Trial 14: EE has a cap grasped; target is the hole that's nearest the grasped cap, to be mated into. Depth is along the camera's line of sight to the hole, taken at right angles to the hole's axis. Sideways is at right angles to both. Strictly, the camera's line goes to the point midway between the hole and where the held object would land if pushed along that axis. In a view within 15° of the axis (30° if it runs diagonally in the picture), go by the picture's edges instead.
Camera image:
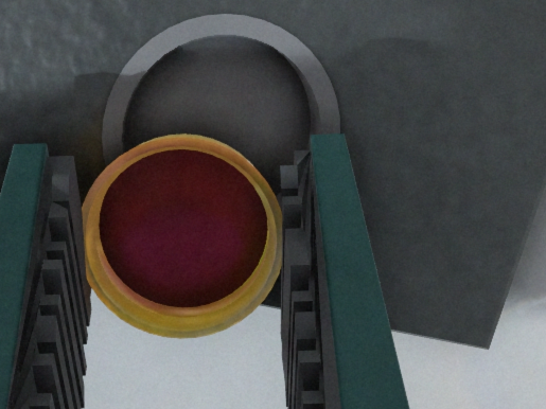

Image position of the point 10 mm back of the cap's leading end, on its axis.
[180, 240]
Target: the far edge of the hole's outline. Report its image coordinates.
[269, 218]
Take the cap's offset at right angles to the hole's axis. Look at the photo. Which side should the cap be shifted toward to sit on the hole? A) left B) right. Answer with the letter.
B
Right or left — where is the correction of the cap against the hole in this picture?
Right
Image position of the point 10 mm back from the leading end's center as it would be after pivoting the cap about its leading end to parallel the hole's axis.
[193, 243]
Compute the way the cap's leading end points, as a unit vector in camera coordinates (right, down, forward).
[0.04, -0.25, 0.97]
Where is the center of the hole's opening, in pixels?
[222, 136]
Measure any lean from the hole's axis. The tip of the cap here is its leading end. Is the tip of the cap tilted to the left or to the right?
The tip is tilted to the right.
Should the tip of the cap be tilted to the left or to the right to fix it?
The tip should be tilted to the left.
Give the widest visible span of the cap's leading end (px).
181 px
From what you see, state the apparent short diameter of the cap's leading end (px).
174 px
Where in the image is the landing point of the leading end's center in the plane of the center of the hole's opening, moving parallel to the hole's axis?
[180, 214]
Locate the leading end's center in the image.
[184, 222]
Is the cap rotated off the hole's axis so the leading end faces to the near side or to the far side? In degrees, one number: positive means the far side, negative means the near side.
7
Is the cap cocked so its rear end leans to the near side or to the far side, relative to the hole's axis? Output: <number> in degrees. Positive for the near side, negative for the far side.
7
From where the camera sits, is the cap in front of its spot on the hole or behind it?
behind
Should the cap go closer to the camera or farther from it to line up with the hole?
Closer
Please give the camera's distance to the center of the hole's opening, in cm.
15.4 cm
